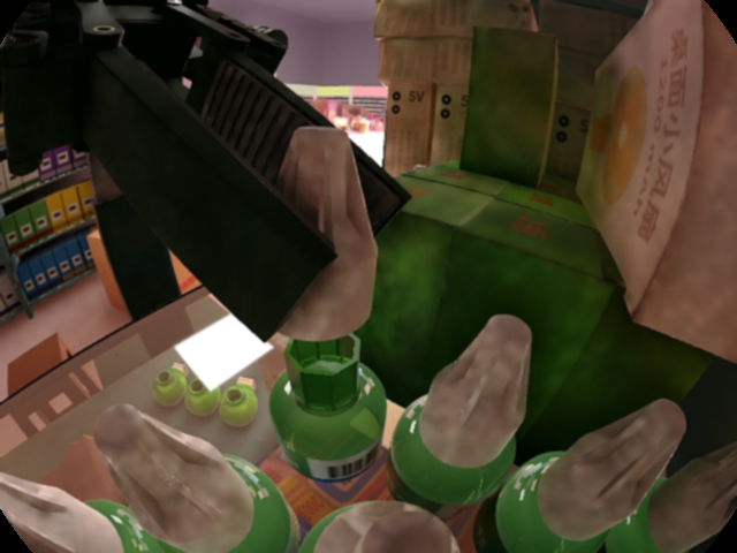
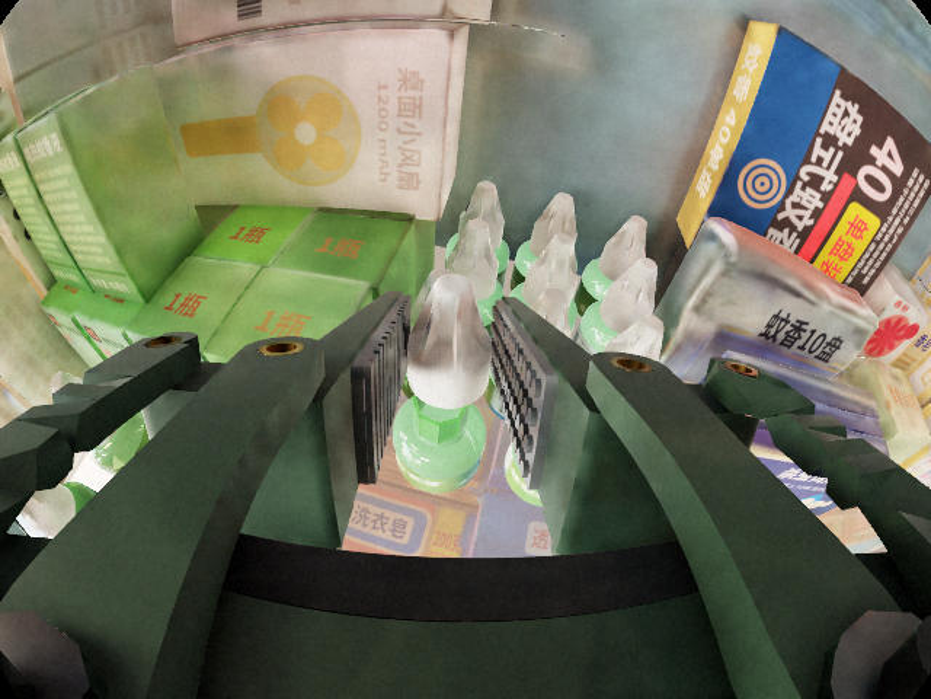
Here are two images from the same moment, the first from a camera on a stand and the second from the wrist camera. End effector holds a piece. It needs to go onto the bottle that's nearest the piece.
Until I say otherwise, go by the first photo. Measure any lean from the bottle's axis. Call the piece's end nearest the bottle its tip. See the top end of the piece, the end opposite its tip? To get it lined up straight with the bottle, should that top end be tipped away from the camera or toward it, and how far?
Away from the camera, 2 degrees.
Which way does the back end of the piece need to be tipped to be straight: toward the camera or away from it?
The back end needs to be tipped away from the camera.
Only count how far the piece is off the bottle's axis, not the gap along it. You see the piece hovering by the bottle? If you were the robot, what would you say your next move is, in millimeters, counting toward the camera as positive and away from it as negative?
-1.6 mm
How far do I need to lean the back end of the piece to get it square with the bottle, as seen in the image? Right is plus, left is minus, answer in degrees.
-3°
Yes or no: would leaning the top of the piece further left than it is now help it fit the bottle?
yes
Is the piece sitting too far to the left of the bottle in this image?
Yes
